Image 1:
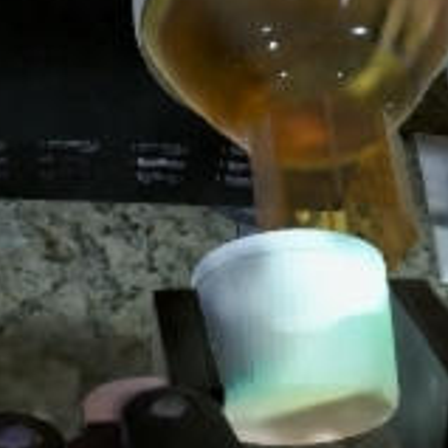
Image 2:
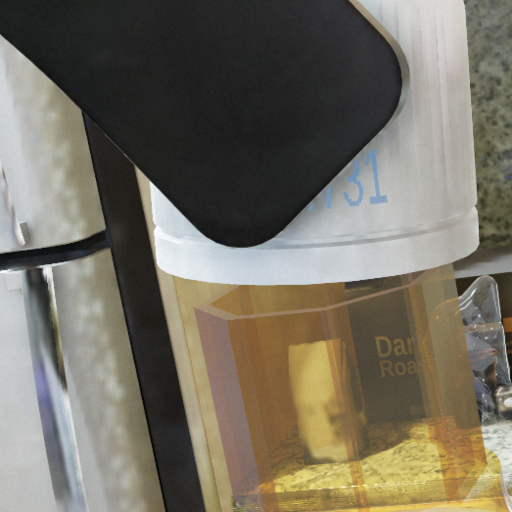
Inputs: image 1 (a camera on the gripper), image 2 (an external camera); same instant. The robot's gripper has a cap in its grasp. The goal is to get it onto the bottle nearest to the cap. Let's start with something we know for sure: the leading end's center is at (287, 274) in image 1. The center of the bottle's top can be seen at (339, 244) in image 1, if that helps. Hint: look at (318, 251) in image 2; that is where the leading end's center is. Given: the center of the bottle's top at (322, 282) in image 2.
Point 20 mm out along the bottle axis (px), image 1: (352, 351)
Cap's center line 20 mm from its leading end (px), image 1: (294, 390)
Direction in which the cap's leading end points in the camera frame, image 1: [0.03, -0.91, 0.41]
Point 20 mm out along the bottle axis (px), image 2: (286, 89)
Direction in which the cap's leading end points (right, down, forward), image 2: [0.06, 0.98, 0.19]
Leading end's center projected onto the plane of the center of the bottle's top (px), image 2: (327, 298)
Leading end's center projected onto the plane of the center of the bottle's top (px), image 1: (285, 250)
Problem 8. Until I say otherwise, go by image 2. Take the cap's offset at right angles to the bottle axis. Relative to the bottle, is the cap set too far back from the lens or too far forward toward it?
Too far forward toward the lens, 9 mm.
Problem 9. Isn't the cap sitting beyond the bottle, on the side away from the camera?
No
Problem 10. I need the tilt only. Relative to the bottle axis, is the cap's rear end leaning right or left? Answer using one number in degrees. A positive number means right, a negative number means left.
6
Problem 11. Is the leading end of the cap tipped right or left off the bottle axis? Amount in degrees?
Left, 6°
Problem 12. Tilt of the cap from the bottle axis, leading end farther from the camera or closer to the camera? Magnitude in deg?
Farther, 2°
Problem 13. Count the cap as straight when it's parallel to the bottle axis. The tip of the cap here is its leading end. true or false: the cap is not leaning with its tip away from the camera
false
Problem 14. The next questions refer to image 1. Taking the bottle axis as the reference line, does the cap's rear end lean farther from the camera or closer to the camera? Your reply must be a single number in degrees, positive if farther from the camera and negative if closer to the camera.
6
